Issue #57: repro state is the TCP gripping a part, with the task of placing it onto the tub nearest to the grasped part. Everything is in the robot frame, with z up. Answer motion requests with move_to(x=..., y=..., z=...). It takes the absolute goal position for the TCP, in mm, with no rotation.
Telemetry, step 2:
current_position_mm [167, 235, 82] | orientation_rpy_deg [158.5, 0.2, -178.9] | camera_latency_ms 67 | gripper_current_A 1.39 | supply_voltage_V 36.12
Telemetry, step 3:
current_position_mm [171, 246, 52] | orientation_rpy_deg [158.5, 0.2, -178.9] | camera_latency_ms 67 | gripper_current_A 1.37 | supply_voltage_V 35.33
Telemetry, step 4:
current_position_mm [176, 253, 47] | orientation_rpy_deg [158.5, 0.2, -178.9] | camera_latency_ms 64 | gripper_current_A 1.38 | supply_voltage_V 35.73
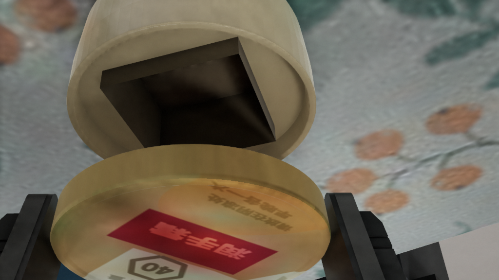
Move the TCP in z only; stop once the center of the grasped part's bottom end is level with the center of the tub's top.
move_to(x=176, y=253, z=26)
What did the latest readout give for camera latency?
64 ms
